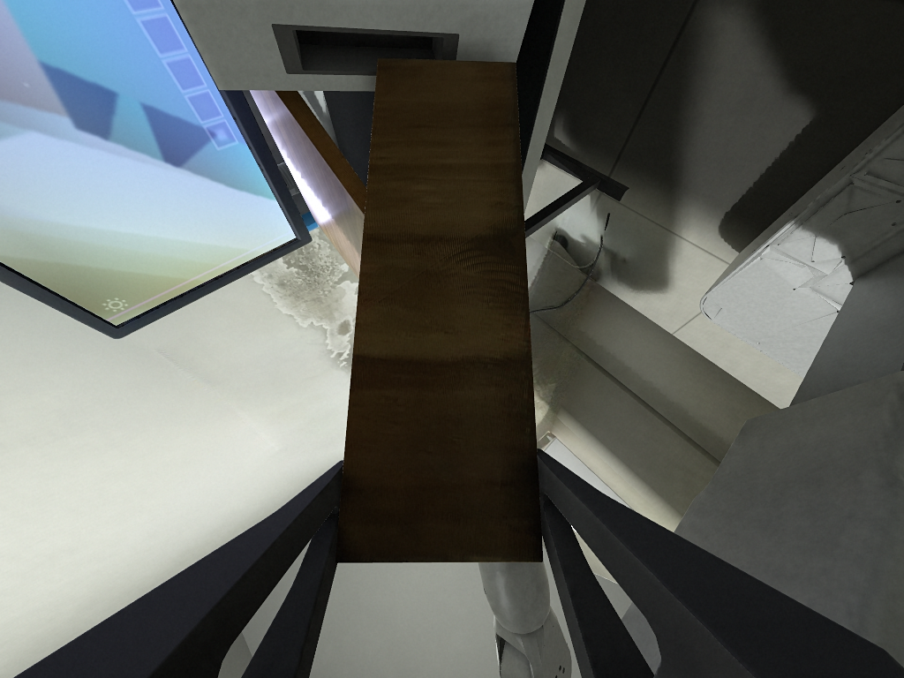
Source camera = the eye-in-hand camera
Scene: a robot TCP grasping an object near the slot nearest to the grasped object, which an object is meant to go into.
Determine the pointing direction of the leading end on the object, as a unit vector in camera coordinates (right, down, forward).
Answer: [0.01, -0.97, 0.23]
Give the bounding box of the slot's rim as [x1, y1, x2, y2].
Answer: [291, 29, 443, 73]
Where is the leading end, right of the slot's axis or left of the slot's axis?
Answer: Right
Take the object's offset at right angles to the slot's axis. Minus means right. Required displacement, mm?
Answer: 30 mm
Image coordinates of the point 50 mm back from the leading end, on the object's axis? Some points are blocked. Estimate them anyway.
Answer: (445, 159)
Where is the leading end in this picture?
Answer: (447, 74)
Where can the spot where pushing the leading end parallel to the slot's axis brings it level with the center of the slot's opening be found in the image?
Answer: (442, 61)
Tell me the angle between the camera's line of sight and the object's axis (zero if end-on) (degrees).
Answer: 35 deg
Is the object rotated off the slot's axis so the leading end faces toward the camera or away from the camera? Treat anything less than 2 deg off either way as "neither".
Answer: neither
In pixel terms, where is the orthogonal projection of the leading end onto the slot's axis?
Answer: (377, 67)
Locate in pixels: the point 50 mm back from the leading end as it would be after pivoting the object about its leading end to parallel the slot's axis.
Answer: (473, 148)
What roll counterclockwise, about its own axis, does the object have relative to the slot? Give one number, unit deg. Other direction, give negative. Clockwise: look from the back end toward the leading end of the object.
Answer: 8
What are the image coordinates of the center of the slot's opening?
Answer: (373, 53)
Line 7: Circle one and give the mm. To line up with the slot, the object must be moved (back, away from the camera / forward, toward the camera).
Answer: Forward, toward the camera, 15 mm
